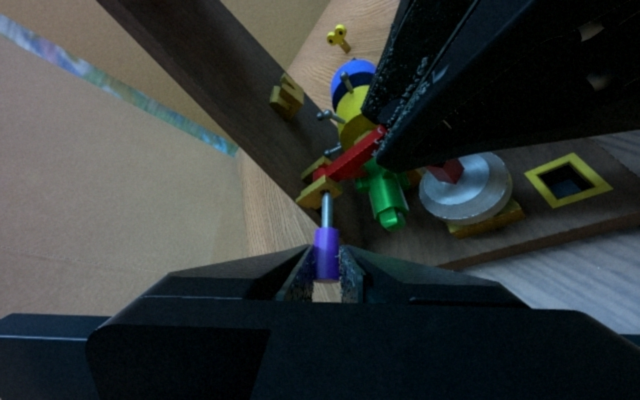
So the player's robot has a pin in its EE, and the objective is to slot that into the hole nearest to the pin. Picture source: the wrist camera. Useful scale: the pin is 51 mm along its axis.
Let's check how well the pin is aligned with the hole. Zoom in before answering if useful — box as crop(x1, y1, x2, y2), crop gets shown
crop(280, 160, 380, 260)
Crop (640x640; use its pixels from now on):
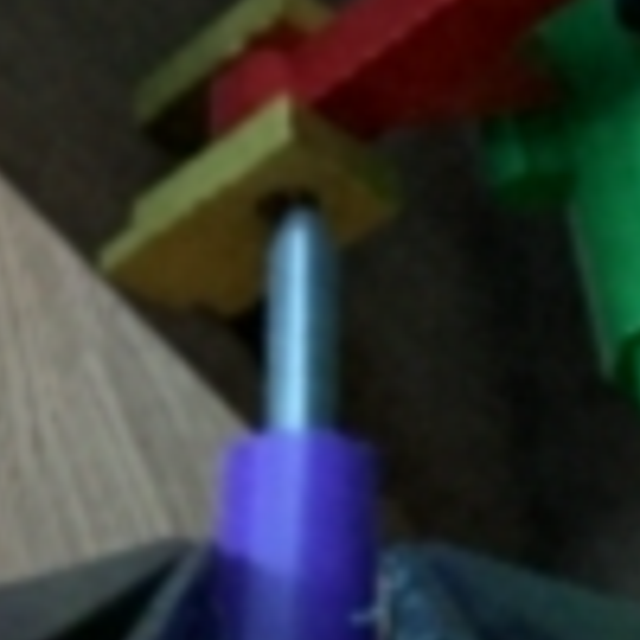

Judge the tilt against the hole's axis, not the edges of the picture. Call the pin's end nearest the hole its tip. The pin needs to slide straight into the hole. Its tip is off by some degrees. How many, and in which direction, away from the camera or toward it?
6 degrees, toward the camera.

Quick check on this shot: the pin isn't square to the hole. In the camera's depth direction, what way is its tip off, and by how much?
Toward the camera, 6°

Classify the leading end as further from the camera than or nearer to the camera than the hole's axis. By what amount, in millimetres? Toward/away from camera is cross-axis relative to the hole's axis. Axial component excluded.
nearer, 2.2 mm

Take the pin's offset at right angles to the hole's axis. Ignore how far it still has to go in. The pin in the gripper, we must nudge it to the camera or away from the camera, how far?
Away from the camera, 2.2 mm.

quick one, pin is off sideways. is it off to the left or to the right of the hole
to the right

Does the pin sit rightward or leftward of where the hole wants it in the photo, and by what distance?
Rightward, 1.5 mm
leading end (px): (304, 215)
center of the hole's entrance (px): (288, 215)
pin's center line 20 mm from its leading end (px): (301, 406)
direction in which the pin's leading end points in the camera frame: [0.03, -0.86, 0.51]
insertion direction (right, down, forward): [-0.04, -0.80, 0.59]
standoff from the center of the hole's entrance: 1.8 mm
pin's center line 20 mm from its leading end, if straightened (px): (317, 395)
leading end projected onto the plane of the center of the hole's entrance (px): (303, 200)
